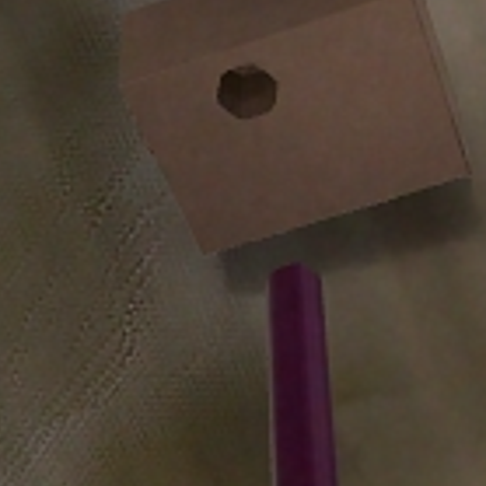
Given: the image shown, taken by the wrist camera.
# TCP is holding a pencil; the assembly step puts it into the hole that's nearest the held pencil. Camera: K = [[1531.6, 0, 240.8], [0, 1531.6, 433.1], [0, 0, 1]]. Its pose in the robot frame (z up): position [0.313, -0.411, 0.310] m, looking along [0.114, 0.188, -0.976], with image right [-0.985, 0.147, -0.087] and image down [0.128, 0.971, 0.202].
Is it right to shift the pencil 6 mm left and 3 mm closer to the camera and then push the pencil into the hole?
Not yet. Tilt the pencil's tail end 4° farther from the camera, pivoting on its leading end. Then make that move, and push it straight in.
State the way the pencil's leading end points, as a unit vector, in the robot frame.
[0.01, -0.49, -0.87]
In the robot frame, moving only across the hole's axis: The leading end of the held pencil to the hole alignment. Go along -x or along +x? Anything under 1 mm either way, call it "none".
+x
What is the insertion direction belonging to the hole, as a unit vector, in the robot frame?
[0.00, -0.55, -0.84]
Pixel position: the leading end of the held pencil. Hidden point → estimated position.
(293, 285)
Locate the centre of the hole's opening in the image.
(247, 92)
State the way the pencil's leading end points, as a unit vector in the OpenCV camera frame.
[-0.01, -0.65, 0.76]
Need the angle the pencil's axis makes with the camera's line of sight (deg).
35°
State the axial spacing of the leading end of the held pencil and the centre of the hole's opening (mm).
45 mm
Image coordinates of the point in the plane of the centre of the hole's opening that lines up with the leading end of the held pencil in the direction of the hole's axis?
(284, 109)
